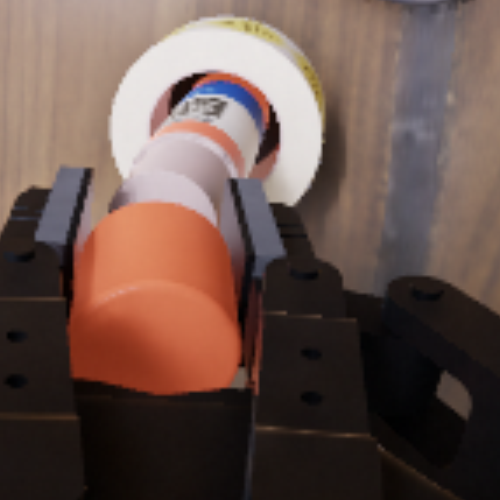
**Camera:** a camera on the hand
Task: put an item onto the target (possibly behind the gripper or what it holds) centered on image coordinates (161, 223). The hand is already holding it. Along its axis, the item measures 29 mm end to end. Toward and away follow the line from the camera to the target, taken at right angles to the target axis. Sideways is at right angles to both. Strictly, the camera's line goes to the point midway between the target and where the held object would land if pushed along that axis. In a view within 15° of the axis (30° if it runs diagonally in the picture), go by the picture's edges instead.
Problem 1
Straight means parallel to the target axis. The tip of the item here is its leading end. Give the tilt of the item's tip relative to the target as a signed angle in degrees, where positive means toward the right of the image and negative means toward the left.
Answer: -13°
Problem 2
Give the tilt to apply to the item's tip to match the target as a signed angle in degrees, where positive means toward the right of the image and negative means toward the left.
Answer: +13°
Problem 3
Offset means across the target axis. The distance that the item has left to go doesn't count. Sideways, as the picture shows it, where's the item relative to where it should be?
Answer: Too far right
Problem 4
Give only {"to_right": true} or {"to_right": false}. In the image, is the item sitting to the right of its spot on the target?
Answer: {"to_right": true}
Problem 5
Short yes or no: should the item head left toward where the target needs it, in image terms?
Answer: Yes
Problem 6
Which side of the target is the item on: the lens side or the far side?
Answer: the lens side
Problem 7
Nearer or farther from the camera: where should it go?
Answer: farther
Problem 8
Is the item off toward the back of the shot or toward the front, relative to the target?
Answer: Toward the front
